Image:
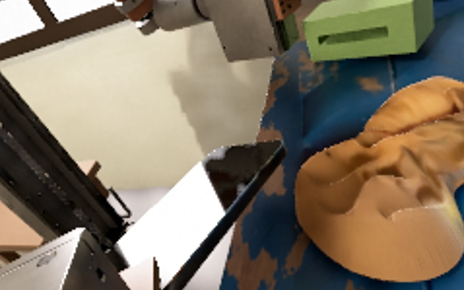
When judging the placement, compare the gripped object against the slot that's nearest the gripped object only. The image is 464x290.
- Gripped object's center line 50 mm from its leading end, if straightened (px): [213, 189]
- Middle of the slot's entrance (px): [350, 36]
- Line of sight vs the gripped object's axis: 43°
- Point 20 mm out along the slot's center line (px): [341, 47]
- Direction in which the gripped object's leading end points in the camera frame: [0.54, -0.59, 0.61]
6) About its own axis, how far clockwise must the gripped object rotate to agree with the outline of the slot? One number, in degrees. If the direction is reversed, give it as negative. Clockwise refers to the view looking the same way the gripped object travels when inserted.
6
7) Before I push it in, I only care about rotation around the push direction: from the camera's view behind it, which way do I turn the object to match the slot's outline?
Clockwise
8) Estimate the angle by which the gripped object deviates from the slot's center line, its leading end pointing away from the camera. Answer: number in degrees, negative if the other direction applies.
15
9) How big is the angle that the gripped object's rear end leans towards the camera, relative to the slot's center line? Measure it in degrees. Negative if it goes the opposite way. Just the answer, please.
15
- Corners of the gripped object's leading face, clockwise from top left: [219, 147], [281, 138], [285, 150], [224, 157]
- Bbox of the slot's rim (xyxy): [317, 25, 388, 45]
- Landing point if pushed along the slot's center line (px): [350, 37]
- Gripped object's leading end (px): [250, 148]
